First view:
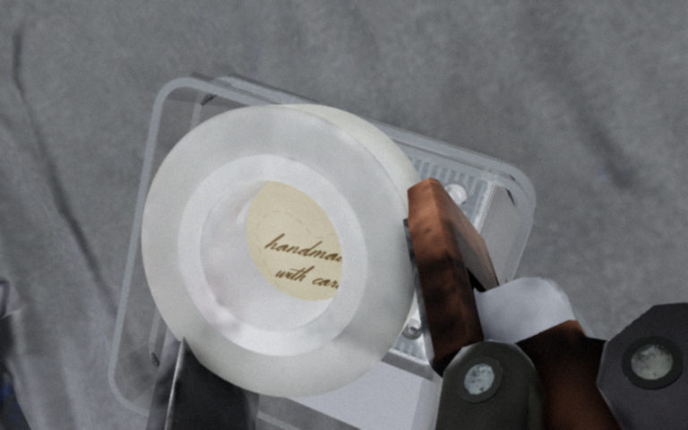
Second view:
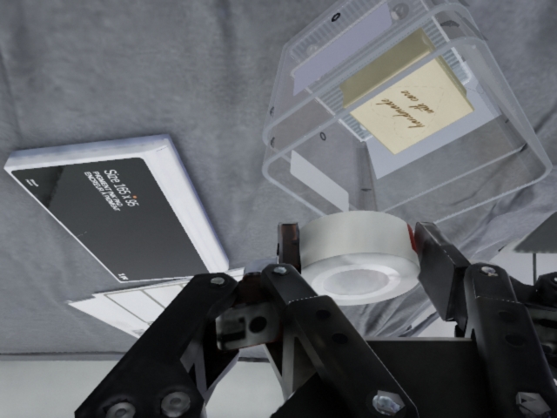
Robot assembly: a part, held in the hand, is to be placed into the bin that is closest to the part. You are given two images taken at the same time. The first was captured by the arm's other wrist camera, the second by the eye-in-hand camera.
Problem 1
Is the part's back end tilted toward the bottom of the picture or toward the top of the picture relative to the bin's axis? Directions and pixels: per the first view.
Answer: up

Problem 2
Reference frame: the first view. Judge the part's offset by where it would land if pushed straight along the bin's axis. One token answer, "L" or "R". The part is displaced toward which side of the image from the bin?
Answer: R

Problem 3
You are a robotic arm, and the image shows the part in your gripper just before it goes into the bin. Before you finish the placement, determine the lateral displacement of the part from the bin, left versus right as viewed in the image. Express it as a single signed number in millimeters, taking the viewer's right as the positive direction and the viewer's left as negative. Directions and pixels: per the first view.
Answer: +15.2 mm

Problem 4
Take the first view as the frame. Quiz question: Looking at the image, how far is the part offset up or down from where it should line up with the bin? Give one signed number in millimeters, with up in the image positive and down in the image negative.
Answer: +27.2 mm

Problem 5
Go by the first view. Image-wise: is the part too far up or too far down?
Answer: Too far up
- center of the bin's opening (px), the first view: (291, 308)
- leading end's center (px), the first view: (307, 236)
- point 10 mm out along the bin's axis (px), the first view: (276, 321)
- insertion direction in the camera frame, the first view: [0.30, -0.21, 0.93]
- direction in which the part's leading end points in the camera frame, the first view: [0.31, -0.17, 0.94]
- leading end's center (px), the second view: (350, 242)
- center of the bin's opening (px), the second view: (407, 172)
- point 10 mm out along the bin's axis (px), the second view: (412, 189)
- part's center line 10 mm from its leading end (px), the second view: (353, 263)
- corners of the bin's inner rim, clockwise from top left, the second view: (259, 169), (470, 35), (550, 174), (373, 247)
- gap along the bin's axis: 27.8 mm
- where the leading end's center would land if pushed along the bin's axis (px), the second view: (343, 193)
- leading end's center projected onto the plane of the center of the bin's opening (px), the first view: (346, 209)
